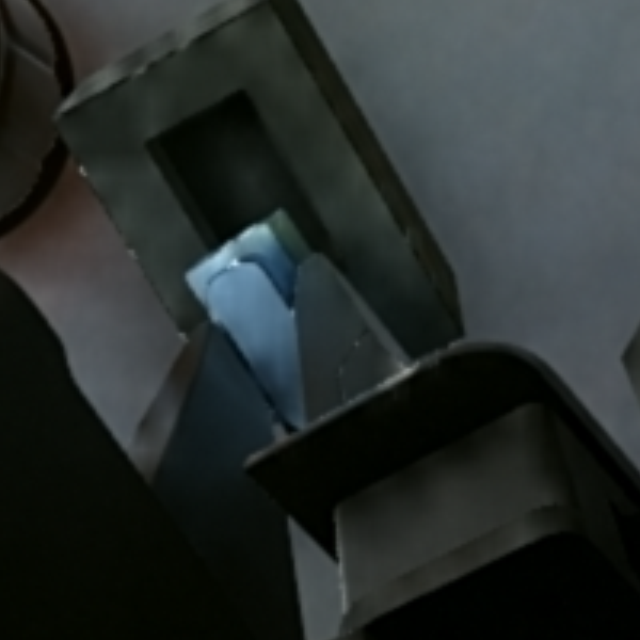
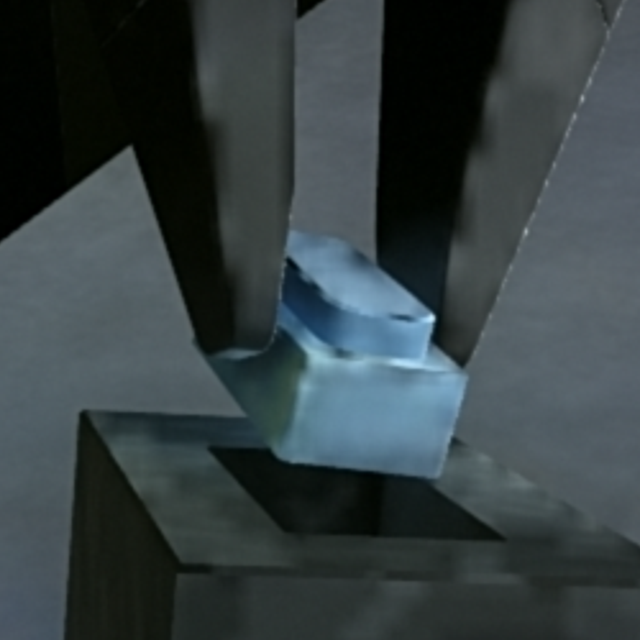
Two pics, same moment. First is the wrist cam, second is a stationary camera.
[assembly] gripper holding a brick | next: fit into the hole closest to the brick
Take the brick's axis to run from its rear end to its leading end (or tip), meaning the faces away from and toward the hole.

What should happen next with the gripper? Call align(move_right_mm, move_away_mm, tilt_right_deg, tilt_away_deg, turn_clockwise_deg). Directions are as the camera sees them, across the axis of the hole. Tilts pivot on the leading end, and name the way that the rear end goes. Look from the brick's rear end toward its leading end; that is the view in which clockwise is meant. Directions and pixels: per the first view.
align(-10.9, -15.1, 12, 4, 6)

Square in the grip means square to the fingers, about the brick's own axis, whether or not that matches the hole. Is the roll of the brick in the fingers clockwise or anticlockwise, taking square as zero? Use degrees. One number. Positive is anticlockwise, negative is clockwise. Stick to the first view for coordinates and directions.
+0.1
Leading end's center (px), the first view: (297, 318)
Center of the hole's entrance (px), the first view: (246, 206)
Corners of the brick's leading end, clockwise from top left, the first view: (201, 258), (282, 207), (397, 380), (312, 427)
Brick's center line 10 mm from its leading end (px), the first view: (281, 337)
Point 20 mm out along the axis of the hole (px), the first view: (235, 251)
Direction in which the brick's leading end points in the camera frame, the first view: [0.35, -0.15, 0.92]
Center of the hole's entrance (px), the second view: (341, 488)
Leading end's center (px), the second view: (306, 405)
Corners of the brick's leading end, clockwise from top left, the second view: (190, 341), (329, 359), (441, 479), (279, 461)
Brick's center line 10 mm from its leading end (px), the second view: (332, 310)
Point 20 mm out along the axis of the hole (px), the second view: (364, 262)
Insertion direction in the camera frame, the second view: [-0.07, 0.98, 0.20]
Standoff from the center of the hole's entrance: 4.2 mm
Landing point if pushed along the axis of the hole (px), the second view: (302, 447)
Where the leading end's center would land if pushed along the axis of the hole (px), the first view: (298, 308)
